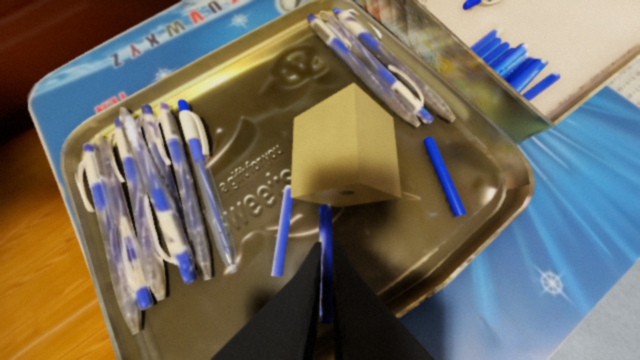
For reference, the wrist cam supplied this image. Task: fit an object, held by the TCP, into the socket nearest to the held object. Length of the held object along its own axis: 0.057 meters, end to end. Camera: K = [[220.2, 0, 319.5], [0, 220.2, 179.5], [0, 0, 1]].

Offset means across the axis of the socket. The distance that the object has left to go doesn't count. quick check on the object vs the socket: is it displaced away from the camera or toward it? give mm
away from the camera, 7.9 mm
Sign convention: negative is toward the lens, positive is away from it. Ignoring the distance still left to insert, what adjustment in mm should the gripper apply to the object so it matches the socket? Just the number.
-7.9
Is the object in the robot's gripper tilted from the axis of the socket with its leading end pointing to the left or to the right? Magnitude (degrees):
0°
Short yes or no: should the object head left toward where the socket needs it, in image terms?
No
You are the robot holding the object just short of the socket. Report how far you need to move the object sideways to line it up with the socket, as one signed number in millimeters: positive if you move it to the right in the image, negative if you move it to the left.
+10.8 mm
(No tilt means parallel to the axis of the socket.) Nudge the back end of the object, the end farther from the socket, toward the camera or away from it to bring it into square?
Toward the camera
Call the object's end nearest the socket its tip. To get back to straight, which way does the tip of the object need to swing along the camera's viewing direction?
Away from the camera
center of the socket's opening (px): (346, 192)
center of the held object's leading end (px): (325, 204)
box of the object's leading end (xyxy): [319, 203, 331, 204]
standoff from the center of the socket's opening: 4.0 mm
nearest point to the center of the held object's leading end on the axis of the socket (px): (346, 200)
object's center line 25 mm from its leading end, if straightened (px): (325, 254)
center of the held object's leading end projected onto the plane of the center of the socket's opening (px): (325, 196)
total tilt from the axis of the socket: 9°
